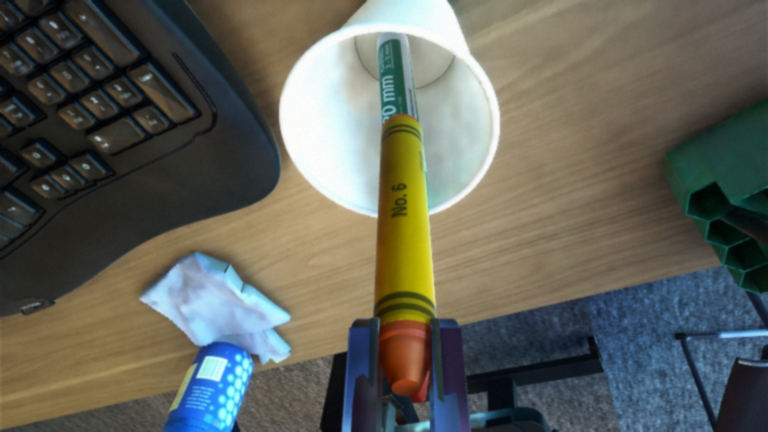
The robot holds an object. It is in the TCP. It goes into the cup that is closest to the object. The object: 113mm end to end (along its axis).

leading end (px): (401, 130)
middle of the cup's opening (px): (388, 134)
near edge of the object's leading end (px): (405, 113)
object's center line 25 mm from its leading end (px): (402, 166)
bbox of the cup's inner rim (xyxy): [288, 32, 491, 213]
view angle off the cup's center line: 31°
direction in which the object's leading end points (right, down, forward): [0.02, -0.63, 0.77]
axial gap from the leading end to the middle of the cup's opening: 2.8 mm
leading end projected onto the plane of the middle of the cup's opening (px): (402, 127)

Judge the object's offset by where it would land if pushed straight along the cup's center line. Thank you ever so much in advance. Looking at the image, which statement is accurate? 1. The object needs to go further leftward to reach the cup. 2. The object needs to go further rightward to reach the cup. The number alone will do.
1

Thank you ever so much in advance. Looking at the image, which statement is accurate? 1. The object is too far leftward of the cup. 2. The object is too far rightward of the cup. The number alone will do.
2

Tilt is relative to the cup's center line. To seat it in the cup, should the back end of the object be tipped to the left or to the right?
left

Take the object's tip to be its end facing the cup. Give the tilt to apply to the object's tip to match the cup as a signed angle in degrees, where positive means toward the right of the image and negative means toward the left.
+5°

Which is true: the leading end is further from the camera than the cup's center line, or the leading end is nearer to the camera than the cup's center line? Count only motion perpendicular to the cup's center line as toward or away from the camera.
nearer

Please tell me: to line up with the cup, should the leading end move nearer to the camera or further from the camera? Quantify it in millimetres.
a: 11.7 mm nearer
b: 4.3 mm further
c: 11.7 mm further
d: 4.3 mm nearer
b
